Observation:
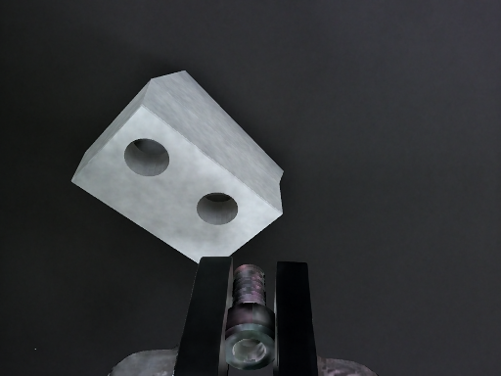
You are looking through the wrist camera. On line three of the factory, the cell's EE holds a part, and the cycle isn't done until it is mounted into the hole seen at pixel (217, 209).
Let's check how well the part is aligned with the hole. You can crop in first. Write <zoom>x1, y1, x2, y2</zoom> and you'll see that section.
<zoom>130, 136, 370, 376</zoom>
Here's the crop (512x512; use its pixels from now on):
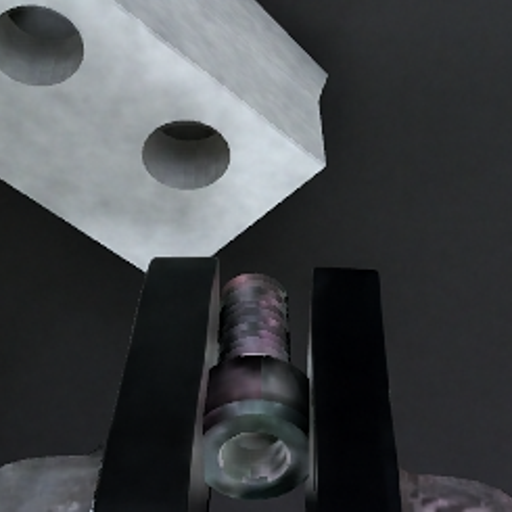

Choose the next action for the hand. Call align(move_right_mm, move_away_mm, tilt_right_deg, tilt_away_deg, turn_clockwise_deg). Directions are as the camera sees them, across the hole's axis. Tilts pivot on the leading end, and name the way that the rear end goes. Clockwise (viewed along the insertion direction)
align(-8.5, -3.9, 1, 8, 0)

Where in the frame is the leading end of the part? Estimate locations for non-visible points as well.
(253, 301)

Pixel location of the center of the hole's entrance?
(186, 155)

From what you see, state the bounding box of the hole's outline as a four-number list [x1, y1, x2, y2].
[141, 120, 230, 189]

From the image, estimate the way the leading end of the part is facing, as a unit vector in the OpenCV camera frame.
[-0.01, -0.46, 0.89]

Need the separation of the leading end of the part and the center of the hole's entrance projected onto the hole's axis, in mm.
21.8 mm

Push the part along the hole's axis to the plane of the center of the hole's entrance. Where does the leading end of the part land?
(250, 179)

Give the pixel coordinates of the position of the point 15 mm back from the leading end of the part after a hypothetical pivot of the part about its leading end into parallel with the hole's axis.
(255, 408)
